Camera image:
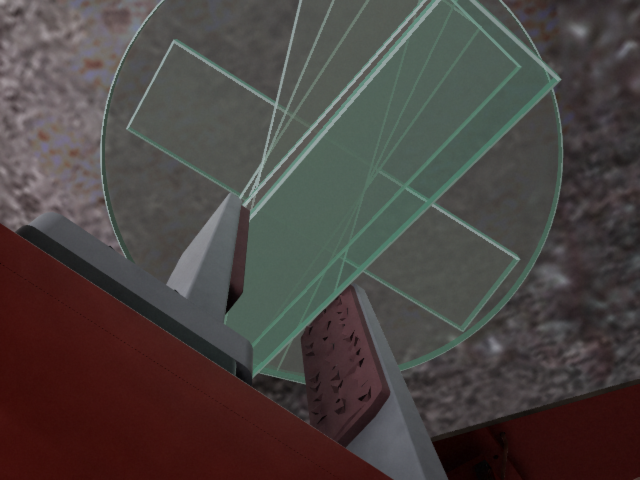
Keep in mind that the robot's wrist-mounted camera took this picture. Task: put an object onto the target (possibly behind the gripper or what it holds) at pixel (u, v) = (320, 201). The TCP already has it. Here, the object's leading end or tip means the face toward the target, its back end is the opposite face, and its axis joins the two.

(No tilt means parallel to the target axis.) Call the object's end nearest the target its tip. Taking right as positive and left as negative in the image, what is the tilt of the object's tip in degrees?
4°
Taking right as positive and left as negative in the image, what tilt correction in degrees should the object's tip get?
-4°
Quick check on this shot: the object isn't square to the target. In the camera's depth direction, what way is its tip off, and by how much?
Toward the camera, 11°
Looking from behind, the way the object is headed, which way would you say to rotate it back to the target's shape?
Clockwise.
